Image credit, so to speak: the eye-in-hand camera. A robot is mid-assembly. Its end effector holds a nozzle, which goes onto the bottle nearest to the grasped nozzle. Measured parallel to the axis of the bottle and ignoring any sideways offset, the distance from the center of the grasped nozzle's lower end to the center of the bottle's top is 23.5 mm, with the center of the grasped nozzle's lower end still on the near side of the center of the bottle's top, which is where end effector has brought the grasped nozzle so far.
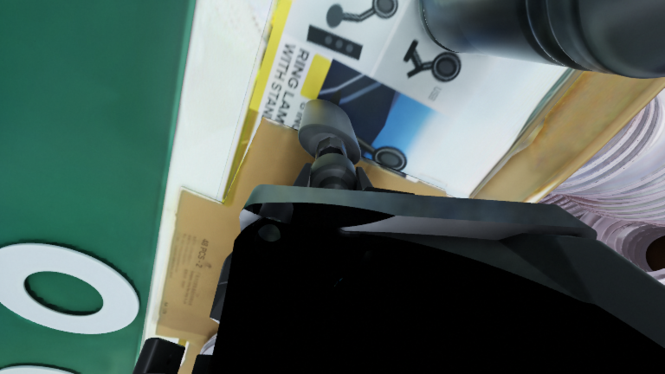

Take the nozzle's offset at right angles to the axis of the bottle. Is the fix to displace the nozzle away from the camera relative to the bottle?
Yes

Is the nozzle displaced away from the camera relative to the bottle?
No

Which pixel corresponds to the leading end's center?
(332, 173)

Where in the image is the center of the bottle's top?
(331, 159)

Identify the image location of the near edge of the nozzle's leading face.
(331, 152)

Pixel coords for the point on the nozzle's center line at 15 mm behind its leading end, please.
(333, 186)

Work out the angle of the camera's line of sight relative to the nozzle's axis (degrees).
27°

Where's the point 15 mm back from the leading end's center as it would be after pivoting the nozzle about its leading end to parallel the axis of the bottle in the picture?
(334, 186)

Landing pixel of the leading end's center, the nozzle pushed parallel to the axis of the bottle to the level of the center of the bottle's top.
(331, 157)
